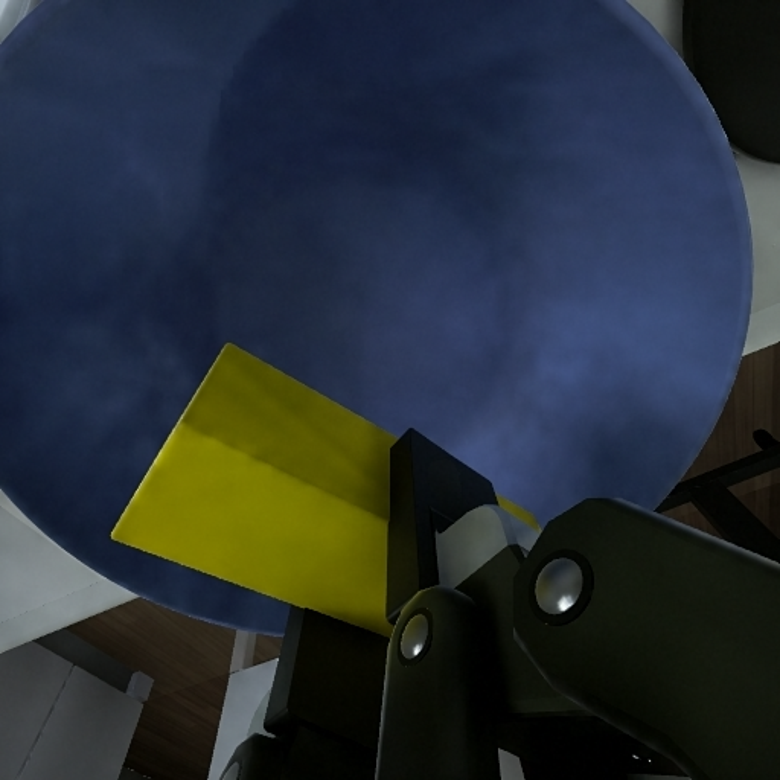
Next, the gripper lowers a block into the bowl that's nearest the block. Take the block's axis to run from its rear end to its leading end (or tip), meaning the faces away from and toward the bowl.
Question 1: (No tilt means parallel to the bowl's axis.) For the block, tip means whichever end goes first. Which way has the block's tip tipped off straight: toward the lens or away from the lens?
Away from the lens, by 2°.

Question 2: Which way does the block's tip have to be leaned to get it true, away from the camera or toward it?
Toward

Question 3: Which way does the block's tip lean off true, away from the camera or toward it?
Away

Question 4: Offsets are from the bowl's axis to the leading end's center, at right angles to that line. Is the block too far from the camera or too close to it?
Too far from the camera, by 8.6 mm.
